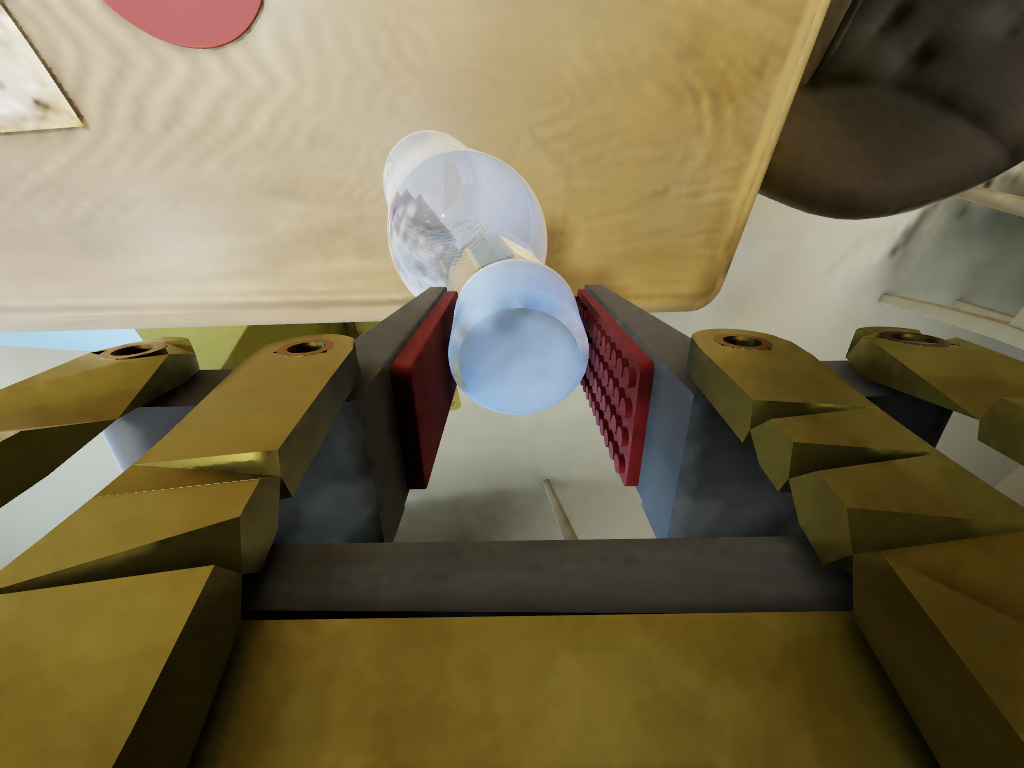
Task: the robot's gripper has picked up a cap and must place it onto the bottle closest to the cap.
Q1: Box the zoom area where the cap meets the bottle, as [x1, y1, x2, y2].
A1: [430, 210, 610, 390]
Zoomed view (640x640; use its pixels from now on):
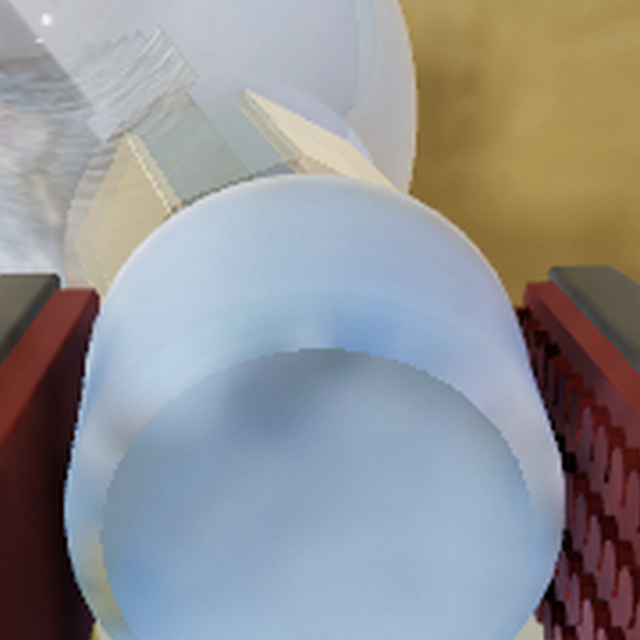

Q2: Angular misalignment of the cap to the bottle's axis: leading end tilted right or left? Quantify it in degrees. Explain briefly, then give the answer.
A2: Leading end at (305, 384)
20 mm back along its center line: (315, 526)
If it were straight, that would be at (388, 518)
The difference has a component of 70.9 px left
At about 15.45 px/mm, that's 70.9 / 15.45 = 4.6 mm
Its back end leans asin(4.6 / 20) = 13° that way, so its leading end points right
=> Right, 13°

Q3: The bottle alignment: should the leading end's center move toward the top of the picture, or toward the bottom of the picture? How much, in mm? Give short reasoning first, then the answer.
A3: Leading end at (305, 384), bottle at (285, 332)
Gap along the axis ≈ 5.4 mm
Pushed straight on, it lands at (286, 354)
Its miss has a component of 22.3 px toward the bottom of the picture
Scale that way ≈ 12.16 px/mm
Offset = 22.3 / 12.16 = 1.8 mm
=> Up, 1.8 mm
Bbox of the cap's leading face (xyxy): [89, 169, 521, 564]
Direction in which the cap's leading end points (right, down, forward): [-0.02, -0.58, 0.81]
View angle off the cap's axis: 26°
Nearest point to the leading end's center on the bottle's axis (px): (303, 361)
